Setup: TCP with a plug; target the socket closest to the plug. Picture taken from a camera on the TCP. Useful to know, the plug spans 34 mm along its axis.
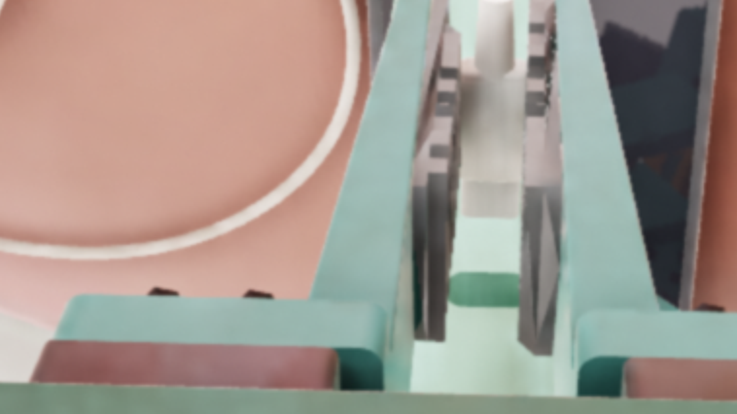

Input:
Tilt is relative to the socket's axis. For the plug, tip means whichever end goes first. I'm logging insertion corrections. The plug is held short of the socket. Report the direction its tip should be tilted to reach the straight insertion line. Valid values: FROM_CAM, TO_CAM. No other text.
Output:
FROM_CAM
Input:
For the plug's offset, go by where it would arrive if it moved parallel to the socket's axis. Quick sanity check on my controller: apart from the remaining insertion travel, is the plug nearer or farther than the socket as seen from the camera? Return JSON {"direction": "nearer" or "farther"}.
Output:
{"direction": "nearer"}
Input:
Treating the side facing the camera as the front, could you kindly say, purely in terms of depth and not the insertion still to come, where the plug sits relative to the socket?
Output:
In front of it
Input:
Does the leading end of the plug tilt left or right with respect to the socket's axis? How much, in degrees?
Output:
1° left
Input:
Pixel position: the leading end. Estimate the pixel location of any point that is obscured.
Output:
(489, 214)
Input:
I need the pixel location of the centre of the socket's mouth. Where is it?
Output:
(488, 289)
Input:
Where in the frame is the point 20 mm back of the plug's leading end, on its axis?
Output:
(493, 91)
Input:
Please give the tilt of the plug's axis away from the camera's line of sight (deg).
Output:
56
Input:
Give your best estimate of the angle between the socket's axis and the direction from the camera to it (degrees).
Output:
50
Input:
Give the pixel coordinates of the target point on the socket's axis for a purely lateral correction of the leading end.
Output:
(489, 179)
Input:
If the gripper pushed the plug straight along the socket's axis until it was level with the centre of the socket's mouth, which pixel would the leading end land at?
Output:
(489, 326)
